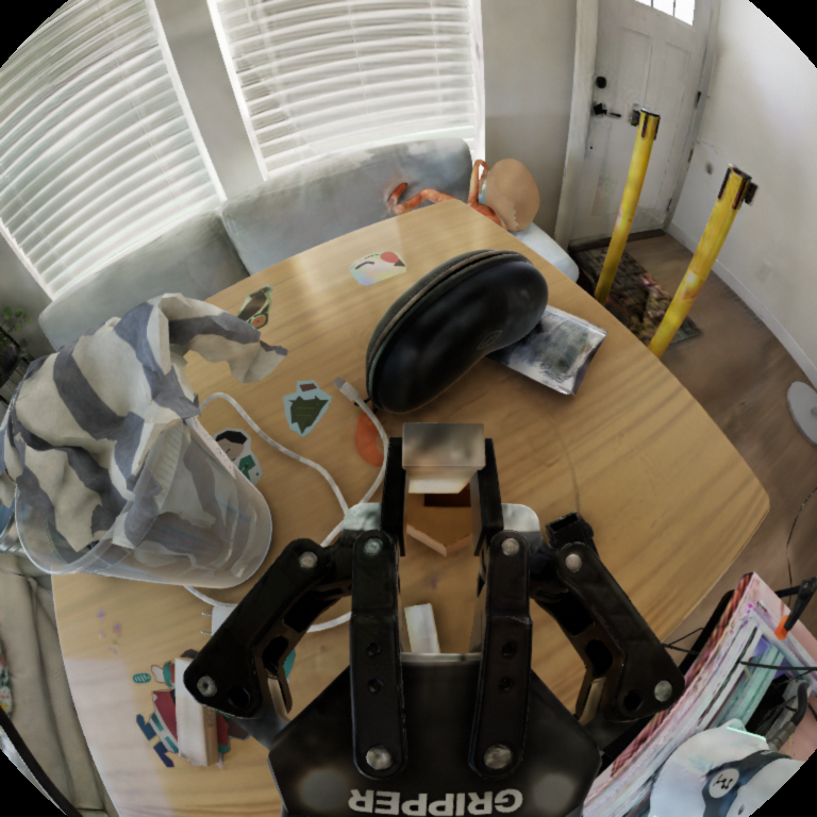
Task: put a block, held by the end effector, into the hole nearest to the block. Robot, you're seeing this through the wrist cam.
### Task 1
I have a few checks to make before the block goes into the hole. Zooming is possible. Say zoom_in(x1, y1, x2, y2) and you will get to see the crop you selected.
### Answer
zoom_in(330, 320, 550, 540)
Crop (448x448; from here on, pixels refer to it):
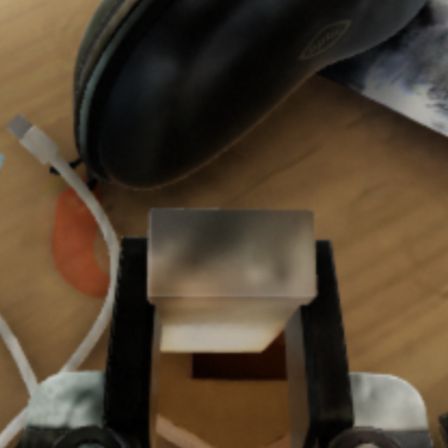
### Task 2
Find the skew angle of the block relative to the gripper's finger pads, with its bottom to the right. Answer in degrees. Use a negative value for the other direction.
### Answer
-1
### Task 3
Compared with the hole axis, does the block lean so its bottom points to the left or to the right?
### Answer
left
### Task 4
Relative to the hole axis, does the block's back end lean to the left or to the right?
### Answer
right
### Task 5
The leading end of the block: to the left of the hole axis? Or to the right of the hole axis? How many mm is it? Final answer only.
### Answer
left, 6.9 mm
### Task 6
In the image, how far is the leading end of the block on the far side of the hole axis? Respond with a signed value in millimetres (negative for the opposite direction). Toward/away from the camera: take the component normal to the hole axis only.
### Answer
2.5
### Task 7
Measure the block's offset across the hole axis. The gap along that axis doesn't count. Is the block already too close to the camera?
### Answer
No
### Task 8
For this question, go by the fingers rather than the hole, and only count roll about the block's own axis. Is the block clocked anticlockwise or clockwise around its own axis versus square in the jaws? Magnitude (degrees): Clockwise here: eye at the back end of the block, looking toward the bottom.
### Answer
anticlockwise, 1 degree
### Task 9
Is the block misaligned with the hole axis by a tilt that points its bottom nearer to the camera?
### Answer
no
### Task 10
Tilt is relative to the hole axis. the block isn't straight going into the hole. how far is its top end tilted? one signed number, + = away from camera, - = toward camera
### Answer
-12°
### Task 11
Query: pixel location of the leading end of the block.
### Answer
[211, 324]
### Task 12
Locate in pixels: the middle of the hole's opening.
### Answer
[239, 351]
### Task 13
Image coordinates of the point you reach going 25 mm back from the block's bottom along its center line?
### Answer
[216, 307]
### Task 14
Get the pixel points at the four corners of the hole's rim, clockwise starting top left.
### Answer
[189, 323], [291, 323], [291, 380], [186, 379]
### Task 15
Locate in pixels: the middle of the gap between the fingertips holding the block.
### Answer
[225, 271]
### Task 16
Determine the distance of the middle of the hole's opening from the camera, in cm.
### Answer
20.4 cm
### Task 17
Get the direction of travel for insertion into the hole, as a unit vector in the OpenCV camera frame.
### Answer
[0.10, 0.52, 0.84]
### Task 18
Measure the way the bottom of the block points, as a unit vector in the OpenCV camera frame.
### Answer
[0.02, 0.34, 0.94]
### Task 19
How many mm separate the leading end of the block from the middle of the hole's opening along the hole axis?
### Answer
16.3 mm
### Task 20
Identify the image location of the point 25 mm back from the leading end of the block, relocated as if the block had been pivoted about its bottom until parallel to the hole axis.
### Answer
[206, 284]
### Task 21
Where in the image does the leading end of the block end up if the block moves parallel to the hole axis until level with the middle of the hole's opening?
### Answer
[213, 345]
